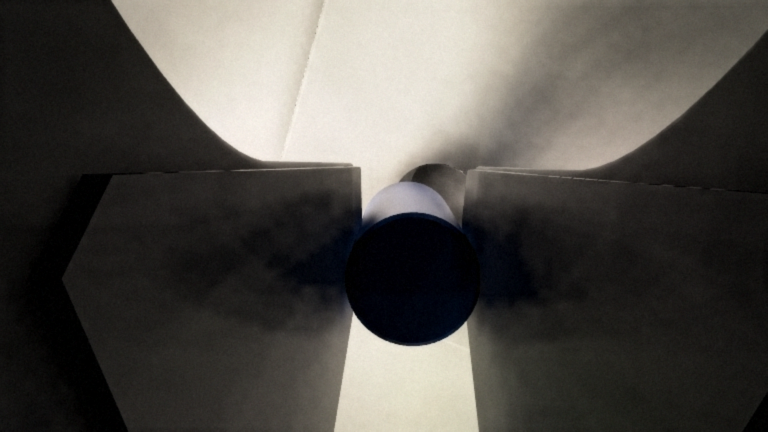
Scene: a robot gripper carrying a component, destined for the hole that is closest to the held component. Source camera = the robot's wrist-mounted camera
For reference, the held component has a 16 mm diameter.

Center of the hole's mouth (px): (436, 210)
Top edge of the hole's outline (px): (437, 163)
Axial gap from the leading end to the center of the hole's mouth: 4 mm
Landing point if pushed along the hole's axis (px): (413, 220)
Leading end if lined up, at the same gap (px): (431, 215)
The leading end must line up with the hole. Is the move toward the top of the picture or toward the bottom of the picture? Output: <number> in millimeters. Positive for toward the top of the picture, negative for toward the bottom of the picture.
2
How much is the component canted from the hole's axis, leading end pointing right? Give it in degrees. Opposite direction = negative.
-15
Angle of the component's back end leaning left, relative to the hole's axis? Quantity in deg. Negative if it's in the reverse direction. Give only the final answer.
-15
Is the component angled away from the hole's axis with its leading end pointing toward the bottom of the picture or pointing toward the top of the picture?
Down
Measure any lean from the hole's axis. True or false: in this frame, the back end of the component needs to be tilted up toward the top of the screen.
False
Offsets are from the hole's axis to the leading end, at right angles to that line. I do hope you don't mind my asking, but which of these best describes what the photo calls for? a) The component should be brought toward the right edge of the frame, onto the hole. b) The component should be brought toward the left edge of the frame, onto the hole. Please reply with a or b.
a
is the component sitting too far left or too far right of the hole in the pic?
too far left
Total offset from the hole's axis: 5 mm
